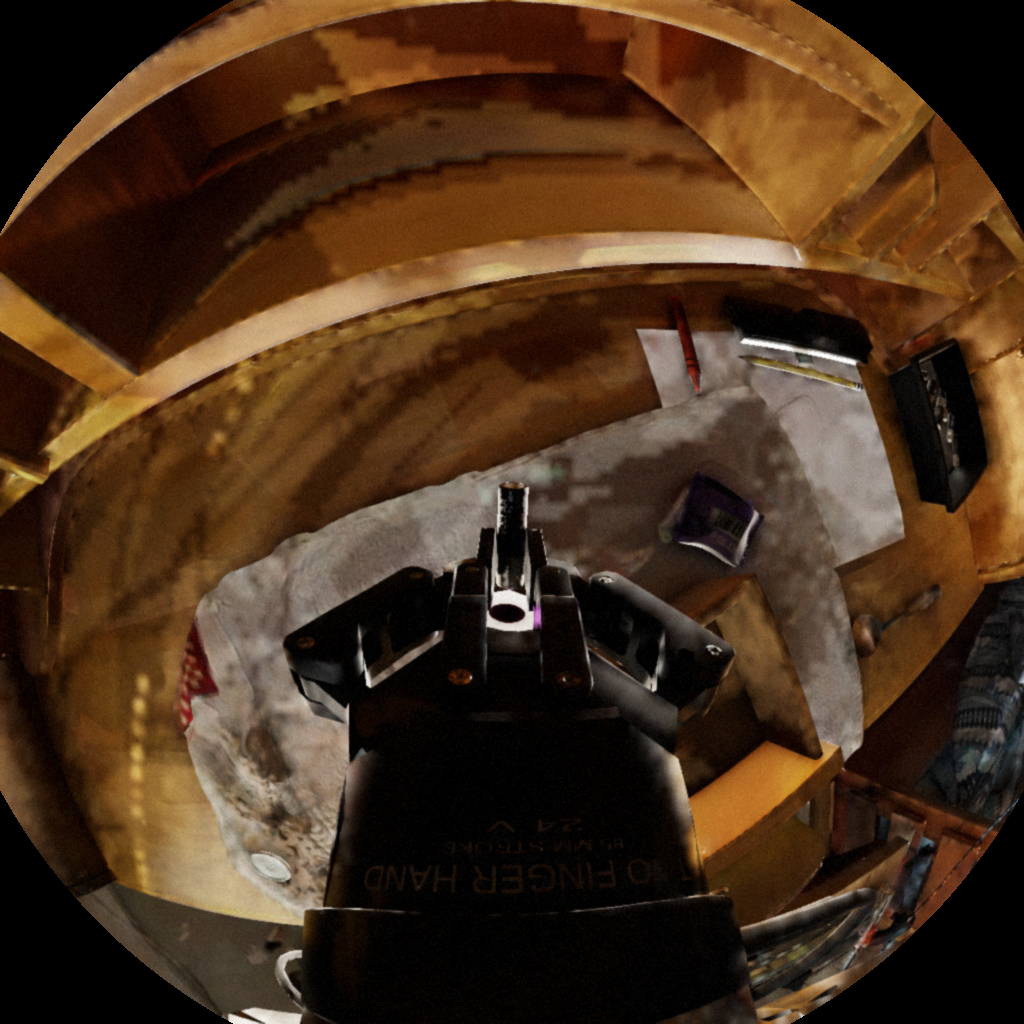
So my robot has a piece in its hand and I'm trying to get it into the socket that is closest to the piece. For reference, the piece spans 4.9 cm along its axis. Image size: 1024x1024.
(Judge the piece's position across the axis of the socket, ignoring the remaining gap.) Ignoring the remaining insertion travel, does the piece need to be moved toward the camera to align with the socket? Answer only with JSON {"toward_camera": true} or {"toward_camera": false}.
{"toward_camera": false}
